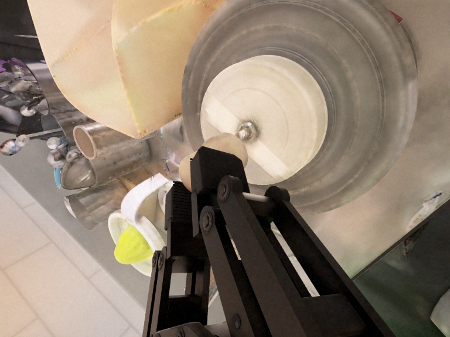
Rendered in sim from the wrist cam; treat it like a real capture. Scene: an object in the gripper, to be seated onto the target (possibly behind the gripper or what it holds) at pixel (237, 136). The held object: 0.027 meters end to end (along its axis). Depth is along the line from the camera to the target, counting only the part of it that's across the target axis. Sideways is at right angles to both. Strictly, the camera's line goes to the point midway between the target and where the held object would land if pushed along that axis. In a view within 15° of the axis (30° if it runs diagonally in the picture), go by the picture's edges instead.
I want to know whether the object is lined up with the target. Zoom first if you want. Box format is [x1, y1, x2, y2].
[180, 100, 280, 200]
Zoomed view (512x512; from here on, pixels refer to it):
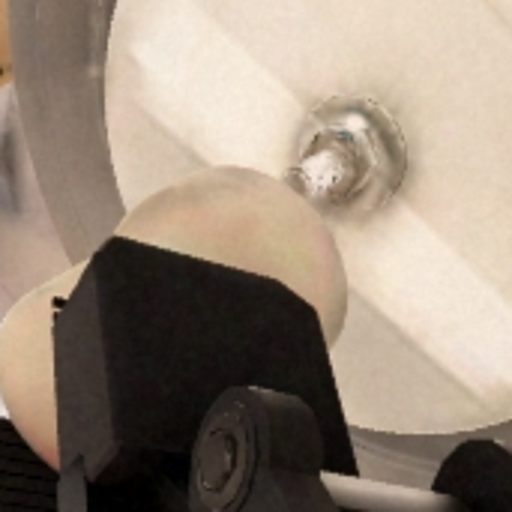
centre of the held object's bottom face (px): (245, 275)
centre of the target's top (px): (293, 187)
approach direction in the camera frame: [0.53, -0.39, 0.76]
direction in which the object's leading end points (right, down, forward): [0.50, -0.41, 0.76]
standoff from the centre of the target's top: 29.2 mm
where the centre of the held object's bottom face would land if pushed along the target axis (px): (376, 190)

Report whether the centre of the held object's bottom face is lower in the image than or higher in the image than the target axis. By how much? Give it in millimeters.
5.3 mm lower

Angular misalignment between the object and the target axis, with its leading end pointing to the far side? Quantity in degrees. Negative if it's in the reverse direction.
+1

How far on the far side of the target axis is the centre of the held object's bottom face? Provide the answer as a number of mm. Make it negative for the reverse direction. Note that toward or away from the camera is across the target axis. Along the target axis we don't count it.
-9.7

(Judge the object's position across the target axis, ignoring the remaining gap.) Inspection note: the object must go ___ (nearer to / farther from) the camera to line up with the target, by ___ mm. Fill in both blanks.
Farther from, 9.7 mm
